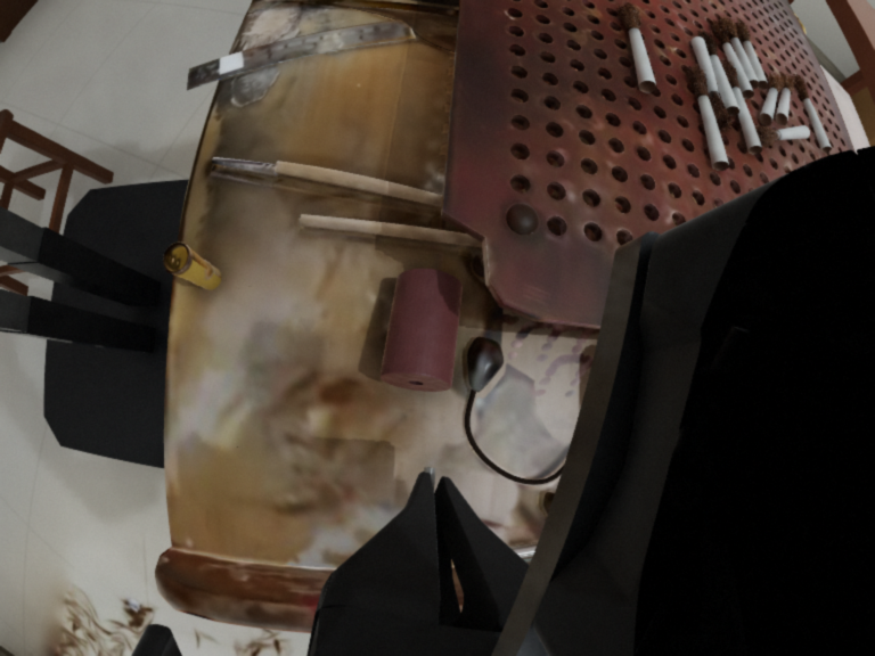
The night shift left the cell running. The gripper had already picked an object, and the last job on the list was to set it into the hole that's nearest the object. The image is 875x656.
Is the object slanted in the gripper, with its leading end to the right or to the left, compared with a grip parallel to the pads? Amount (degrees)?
Unclear from this view: somewhere between 23.0° left and 35.0° right. A closer look or another angle would help.
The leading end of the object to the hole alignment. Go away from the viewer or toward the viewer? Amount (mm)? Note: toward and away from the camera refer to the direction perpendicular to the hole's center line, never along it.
Away, 7.8 mm
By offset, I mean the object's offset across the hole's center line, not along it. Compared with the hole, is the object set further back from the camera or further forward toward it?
Further forward
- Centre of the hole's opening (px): (415, 383)
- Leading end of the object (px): (430, 467)
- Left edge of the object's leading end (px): (423, 467)
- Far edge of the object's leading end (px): (429, 467)
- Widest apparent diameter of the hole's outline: 15 px
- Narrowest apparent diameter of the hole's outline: 3 px
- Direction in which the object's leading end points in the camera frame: [0.09, -0.95, 0.31]
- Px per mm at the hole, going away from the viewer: 0.6
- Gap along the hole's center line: 31.9 mm
